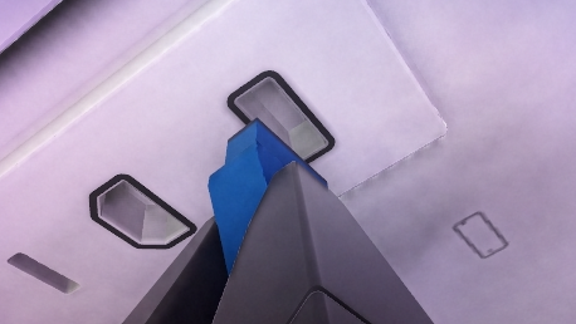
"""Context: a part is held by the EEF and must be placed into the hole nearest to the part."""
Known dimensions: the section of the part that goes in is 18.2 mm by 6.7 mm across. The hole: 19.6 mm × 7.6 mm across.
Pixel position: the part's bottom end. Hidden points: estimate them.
(278, 161)
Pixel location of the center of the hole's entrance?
(283, 123)
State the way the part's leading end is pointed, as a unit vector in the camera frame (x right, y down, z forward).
[0.00, -0.53, 0.85]
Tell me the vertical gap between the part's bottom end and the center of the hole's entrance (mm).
10.0
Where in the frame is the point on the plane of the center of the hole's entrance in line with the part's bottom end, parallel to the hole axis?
(271, 127)
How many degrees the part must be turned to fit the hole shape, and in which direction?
6° clockwise
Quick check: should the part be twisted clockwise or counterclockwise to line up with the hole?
clockwise
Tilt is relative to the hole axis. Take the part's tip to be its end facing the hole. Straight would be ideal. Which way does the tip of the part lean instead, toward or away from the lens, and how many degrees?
Away from the lens, 4°
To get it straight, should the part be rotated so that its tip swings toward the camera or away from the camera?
Toward the camera
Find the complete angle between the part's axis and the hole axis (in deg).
7
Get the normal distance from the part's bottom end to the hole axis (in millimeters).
2.3
